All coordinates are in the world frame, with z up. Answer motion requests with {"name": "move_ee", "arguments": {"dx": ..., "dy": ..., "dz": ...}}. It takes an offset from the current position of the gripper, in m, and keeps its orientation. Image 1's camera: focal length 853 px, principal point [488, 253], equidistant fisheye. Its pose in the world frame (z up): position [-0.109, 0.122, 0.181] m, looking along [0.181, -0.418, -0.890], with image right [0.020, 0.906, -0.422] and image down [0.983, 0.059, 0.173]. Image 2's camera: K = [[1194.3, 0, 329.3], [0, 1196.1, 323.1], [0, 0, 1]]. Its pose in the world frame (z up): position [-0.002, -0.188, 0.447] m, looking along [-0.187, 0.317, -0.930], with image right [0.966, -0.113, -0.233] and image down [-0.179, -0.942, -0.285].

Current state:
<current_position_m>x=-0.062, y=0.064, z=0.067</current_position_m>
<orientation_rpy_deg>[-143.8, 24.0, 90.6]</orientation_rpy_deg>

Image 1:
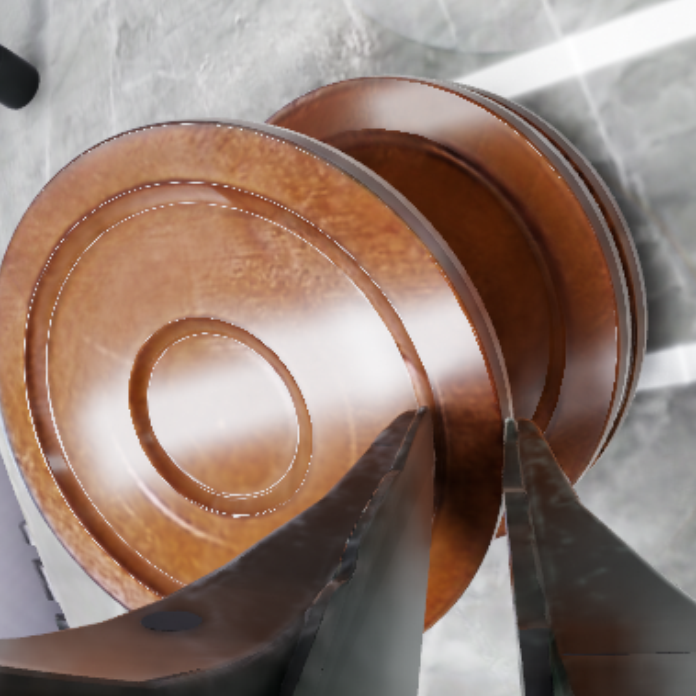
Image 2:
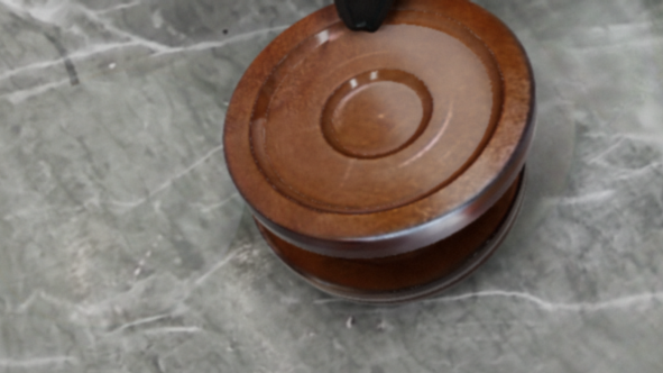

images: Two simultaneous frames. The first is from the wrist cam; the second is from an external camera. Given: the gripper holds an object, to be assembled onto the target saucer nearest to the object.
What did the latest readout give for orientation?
[-143.8, 24.0, 90.6]

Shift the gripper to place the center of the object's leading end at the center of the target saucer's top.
{"name": "move_ee", "arguments": {"dx": -0.007, "dy": 0.009, "dz": -0.041}}

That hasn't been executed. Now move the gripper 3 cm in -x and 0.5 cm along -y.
{"name": "move_ee", "arguments": {"dx": -0.030, "dy": -0.005, "dz": 0.000}}
